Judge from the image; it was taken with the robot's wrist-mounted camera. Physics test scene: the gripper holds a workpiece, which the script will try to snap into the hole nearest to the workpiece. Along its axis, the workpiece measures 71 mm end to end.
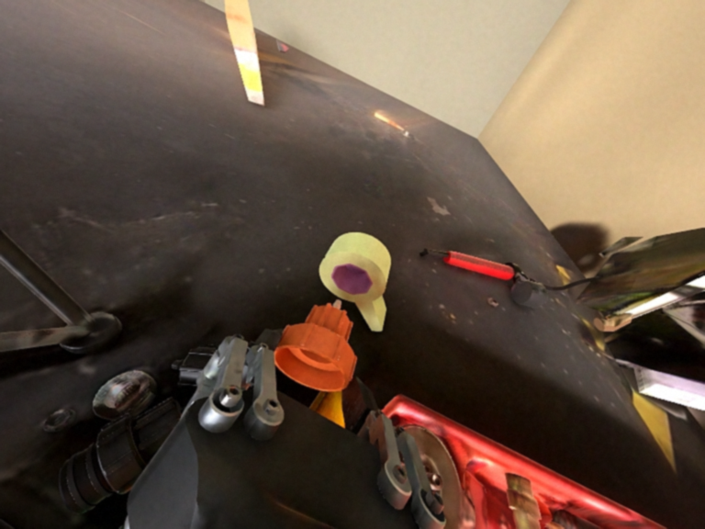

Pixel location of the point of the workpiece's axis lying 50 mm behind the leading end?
[319, 345]
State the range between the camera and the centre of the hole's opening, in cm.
22.6 cm
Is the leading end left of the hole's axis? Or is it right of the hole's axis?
left
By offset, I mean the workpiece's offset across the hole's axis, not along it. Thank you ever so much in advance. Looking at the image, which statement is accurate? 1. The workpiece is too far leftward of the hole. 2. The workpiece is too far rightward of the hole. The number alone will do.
1
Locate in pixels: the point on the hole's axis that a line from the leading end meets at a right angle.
[343, 300]
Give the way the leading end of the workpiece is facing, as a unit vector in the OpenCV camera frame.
[0.26, -0.57, 0.78]
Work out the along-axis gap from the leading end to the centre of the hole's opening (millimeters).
29.3 mm
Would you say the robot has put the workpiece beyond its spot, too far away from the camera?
Yes
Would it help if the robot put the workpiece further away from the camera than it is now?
No
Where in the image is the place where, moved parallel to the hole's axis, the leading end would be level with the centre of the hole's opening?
[347, 281]
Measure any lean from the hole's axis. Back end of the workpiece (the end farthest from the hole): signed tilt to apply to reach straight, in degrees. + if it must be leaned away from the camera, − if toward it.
4.4°
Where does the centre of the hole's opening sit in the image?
[351, 280]
